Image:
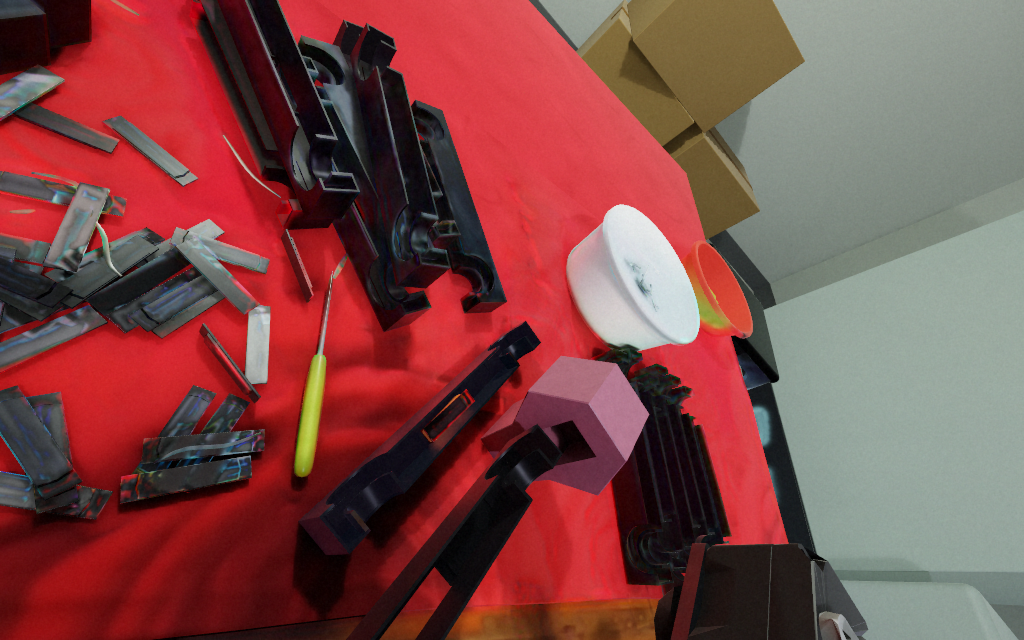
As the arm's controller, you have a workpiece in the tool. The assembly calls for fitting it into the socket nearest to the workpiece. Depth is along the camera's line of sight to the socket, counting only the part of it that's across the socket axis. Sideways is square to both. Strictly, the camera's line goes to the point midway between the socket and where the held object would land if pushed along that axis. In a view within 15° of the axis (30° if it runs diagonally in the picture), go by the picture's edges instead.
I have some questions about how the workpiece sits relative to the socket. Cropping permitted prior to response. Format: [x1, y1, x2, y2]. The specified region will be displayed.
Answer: [370, 320, 650, 600]
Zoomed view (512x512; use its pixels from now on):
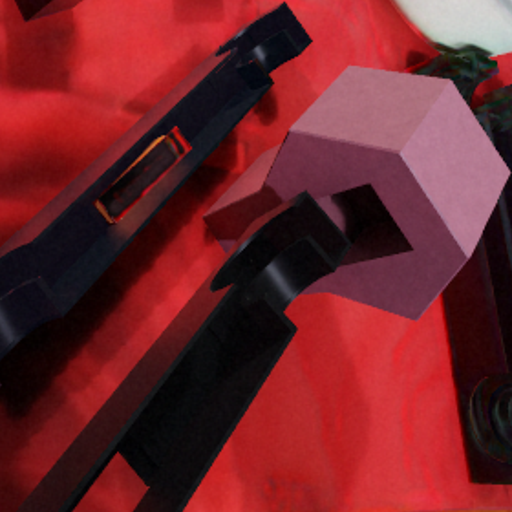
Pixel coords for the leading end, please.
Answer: x=300, y=231
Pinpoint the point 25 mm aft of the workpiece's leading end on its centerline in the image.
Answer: x=260, y=287
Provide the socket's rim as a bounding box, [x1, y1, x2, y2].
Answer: [296, 182, 414, 266]
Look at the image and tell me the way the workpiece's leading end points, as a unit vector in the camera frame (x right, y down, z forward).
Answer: [0.51, -0.40, 0.76]
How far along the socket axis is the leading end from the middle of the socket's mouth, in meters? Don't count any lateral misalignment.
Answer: 0.0143 m
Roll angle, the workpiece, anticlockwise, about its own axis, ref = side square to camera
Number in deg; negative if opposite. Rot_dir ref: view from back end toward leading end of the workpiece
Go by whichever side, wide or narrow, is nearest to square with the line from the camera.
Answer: -16
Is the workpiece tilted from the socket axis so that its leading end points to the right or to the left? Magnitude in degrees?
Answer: left, 1 deg
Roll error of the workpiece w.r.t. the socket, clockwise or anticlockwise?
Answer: anticlockwise
